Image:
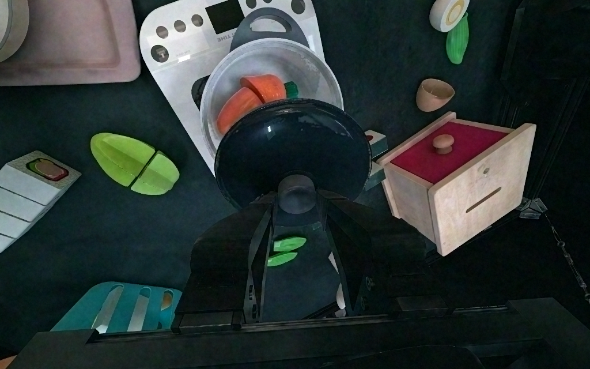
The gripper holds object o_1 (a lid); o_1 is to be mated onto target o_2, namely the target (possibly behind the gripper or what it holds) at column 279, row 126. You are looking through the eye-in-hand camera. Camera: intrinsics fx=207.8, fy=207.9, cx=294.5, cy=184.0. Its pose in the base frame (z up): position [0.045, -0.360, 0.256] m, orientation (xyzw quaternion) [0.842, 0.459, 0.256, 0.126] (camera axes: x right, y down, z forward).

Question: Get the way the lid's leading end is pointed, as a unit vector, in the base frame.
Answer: [-0.10, 0.31, -0.95]
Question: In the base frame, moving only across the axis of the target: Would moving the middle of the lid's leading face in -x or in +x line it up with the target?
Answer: -x
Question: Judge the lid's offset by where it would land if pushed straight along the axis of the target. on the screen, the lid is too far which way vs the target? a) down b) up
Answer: a
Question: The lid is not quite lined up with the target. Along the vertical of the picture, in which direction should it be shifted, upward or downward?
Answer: Upward
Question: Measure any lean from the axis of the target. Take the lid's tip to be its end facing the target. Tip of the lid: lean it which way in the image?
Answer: Left
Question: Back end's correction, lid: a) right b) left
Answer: a
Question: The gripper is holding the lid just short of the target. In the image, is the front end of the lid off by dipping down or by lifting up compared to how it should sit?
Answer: up
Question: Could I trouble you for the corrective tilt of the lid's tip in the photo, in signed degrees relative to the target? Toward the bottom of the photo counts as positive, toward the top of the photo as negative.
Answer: +13°
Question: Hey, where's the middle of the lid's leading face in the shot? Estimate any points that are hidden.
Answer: [294, 173]
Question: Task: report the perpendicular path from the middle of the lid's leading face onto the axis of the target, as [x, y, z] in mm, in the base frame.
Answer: [-29.3, 11.1, 0.0]
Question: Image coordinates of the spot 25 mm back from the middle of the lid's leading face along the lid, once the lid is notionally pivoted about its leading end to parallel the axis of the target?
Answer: [306, 188]
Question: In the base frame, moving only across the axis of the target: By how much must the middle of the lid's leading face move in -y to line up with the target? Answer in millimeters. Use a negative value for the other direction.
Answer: -11.1
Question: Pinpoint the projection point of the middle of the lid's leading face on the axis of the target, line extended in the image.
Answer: [288, 134]
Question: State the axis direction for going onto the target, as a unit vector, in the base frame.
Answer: [0.00, 0.00, -1.00]
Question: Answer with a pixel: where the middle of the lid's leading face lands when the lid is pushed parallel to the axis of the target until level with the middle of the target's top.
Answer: [285, 161]
